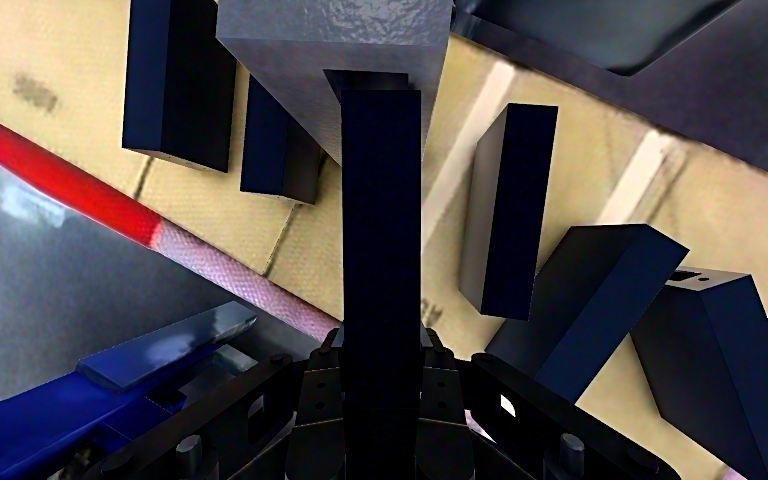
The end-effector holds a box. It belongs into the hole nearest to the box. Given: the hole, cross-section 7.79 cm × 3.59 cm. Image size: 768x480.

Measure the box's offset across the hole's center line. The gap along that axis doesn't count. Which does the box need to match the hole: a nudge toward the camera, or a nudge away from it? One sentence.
It needs a nudge toward the camera.

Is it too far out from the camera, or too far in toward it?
Too far out from the camera, 2.6 mm.

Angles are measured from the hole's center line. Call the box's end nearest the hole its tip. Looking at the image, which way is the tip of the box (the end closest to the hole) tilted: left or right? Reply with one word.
left

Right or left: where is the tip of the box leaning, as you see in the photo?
left

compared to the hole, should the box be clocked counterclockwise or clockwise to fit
counterclockwise

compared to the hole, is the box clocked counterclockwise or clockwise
clockwise

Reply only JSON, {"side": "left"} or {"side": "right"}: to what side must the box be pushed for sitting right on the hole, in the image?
{"side": "left"}

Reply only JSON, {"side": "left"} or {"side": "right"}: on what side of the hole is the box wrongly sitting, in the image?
{"side": "right"}

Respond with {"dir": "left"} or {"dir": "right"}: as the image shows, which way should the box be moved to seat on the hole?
{"dir": "left"}
